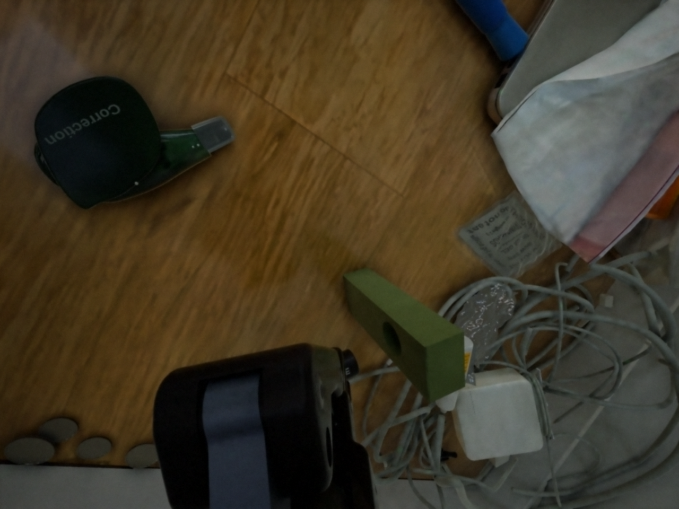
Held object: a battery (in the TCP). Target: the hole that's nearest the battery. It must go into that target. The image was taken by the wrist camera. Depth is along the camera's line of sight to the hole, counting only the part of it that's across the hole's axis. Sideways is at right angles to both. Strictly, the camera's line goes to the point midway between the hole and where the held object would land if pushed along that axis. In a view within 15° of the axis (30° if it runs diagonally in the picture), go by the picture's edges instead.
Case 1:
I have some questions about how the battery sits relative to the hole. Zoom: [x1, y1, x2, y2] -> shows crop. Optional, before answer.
[320, 310, 420, 410]
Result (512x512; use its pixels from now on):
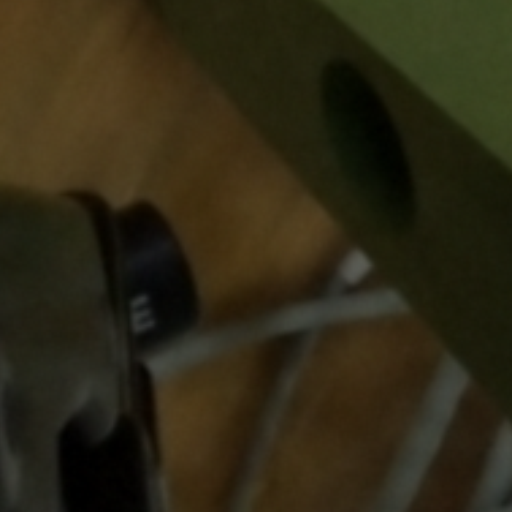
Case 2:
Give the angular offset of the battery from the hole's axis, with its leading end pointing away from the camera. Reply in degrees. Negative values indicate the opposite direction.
2
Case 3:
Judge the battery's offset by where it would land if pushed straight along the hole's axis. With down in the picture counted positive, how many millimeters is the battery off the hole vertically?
4 mm
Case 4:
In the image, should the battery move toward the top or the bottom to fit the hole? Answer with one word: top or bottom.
top
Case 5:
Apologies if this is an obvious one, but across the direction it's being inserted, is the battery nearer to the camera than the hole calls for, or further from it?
further
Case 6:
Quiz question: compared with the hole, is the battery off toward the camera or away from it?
Away from it
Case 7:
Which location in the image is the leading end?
(171, 262)
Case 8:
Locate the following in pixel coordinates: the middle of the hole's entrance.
(366, 147)
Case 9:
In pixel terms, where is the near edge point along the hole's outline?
(398, 134)
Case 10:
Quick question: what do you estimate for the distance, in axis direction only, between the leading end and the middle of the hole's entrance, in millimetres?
23 mm
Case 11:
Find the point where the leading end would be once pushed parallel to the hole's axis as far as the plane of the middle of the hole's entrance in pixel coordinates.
(367, 186)
